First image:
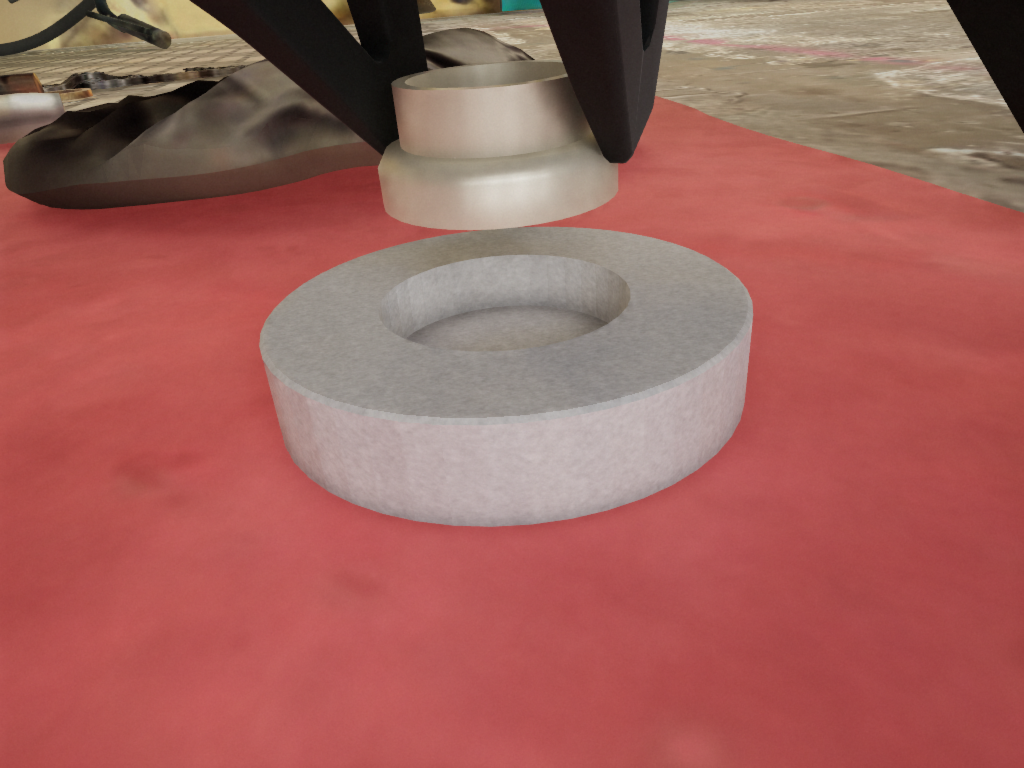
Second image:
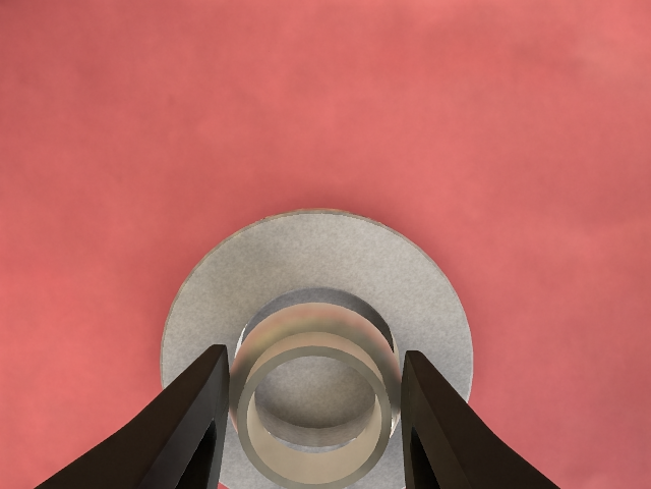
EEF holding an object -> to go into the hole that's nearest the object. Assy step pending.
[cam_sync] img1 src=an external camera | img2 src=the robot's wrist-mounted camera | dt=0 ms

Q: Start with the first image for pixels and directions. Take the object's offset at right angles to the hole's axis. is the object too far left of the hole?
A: no
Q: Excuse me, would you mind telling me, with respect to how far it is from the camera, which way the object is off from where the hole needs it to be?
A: Too far from the camera
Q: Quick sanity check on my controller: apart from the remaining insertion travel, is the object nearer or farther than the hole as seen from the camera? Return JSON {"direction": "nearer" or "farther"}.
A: {"direction": "farther"}
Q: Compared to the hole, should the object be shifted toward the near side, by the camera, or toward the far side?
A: Toward the near side, 2.0 mm.
